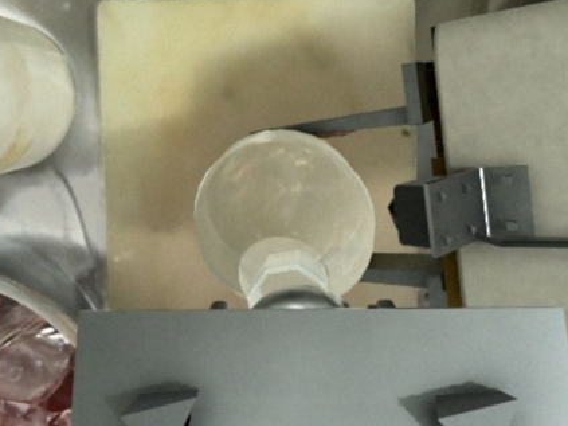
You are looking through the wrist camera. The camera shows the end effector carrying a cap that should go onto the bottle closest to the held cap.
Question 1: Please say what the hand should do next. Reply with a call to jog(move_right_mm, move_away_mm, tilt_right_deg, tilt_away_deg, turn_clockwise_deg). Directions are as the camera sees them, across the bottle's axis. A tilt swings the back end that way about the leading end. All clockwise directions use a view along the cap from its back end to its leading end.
jog(-4.0, 0.5, -2, -9, 0)
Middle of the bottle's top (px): (289, 306)
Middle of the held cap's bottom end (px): (302, 341)
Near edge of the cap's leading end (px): (307, 284)
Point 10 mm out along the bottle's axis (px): (288, 319)
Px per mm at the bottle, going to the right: 3.5
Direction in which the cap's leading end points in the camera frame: [0.08, -0.20, 0.98]
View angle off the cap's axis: 32°
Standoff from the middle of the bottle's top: 24.2 mm
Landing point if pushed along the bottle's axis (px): (303, 305)
